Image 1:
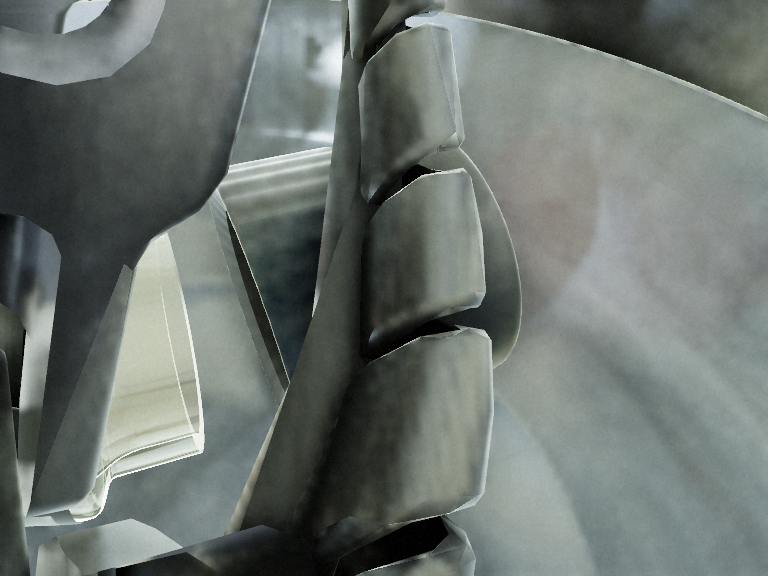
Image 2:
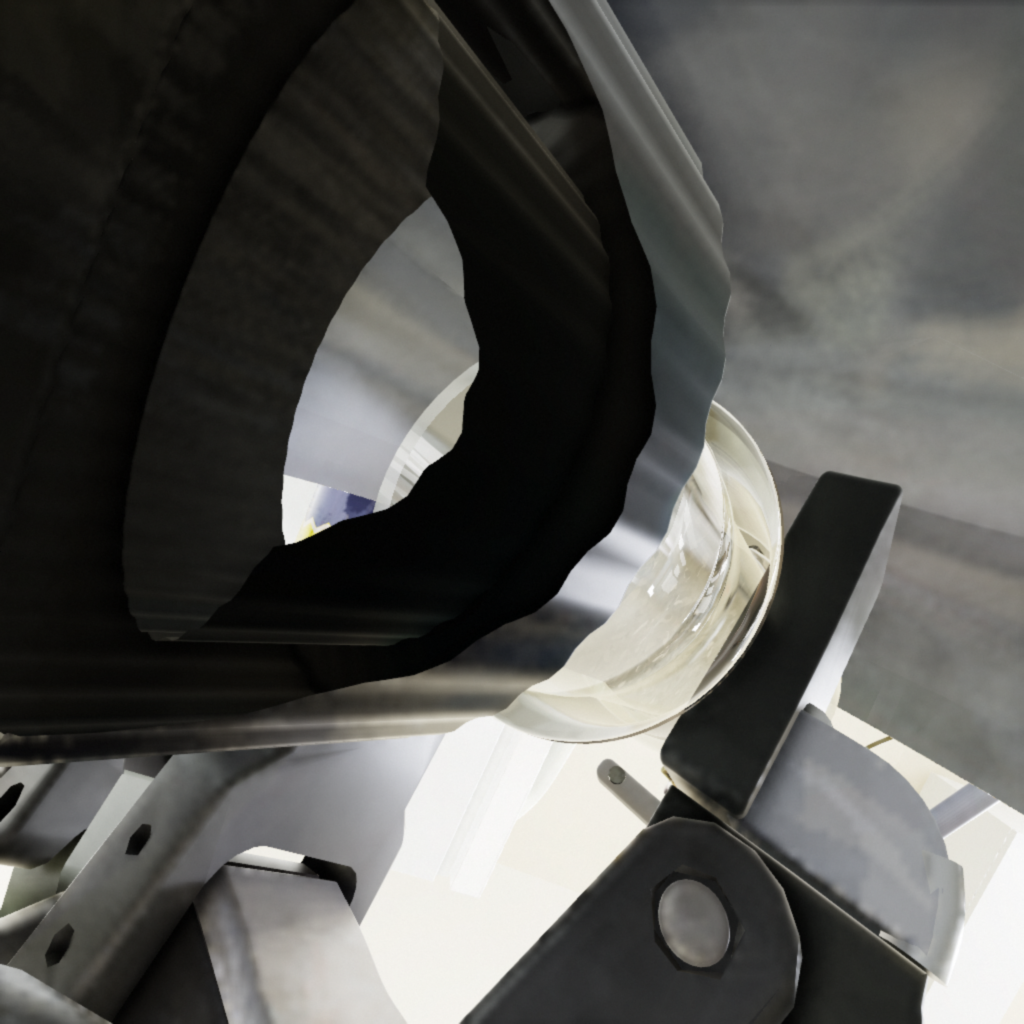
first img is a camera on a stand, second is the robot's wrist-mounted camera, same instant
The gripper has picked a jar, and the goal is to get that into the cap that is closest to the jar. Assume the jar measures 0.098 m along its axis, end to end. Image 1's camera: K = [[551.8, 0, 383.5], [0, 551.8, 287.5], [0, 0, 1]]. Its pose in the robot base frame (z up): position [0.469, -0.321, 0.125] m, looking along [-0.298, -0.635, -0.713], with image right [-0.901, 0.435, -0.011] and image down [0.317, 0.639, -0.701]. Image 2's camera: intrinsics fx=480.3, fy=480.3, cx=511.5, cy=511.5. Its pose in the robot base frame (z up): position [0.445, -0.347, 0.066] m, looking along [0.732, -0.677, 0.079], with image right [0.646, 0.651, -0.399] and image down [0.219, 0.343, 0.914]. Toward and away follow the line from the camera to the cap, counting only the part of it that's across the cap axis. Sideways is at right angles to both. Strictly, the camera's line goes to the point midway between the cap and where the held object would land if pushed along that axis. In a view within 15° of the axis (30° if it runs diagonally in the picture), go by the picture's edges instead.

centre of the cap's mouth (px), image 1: (254, 319)
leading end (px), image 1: (177, 332)
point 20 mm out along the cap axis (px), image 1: (112, 367)
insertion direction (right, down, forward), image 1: [0.90, -0.32, 0.30]
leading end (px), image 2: (498, 479)
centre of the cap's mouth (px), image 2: (415, 406)
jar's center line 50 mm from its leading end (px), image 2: (669, 615)
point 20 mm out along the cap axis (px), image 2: (568, 480)
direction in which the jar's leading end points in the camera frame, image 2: [-0.55, -0.40, -0.74]
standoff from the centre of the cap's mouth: 1.05 cm
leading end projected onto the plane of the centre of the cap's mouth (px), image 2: (402, 441)
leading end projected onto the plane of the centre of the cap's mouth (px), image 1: (251, 307)
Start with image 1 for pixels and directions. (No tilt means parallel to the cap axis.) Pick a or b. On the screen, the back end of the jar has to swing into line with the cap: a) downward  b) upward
a
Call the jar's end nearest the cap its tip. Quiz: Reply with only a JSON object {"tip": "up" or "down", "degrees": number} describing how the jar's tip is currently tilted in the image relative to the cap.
{"tip": "down", "degrees": 8}
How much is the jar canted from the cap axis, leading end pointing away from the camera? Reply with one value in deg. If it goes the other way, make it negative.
8
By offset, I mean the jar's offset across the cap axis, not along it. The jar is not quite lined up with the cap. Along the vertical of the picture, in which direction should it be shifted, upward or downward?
Downward
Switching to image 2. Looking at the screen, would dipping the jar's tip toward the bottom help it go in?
Yes
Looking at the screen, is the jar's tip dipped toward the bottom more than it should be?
No
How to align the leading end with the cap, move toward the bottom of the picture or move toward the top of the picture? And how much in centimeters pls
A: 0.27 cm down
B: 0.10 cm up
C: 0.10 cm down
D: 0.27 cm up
D
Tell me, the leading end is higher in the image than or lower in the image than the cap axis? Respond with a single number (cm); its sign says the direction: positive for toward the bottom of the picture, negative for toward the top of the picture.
0.27
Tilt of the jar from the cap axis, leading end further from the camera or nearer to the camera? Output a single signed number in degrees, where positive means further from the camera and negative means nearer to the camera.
0
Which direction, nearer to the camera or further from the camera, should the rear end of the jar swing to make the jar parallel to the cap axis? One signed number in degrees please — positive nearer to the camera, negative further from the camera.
0
